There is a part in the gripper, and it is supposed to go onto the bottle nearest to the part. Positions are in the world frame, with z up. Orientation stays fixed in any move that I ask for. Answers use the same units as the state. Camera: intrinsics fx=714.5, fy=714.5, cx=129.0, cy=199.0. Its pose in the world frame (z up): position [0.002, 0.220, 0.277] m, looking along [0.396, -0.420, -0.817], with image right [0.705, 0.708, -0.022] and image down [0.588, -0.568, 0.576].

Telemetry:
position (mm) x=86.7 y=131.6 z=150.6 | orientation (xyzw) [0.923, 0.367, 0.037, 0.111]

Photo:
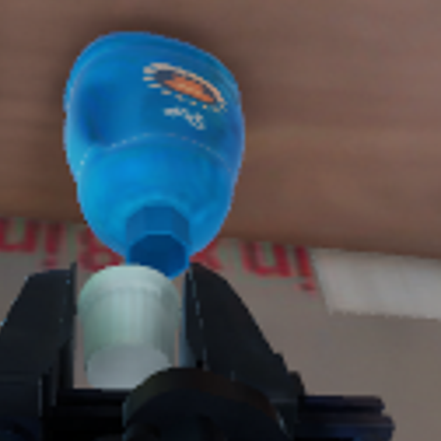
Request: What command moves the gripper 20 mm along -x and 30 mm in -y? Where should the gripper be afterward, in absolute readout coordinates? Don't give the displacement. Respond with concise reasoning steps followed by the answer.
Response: Now at x=86.7 y=131.6 z=150.6
Move by x=-20.0 y=-30.0 z=0.0
x: 86.7 - 20.0 = 66.7
y: 131.6 - 30.0 = 101.6
z: 150.6 + 0.0 = 150.6
=> x=66.7 y=101.6 z=150.6
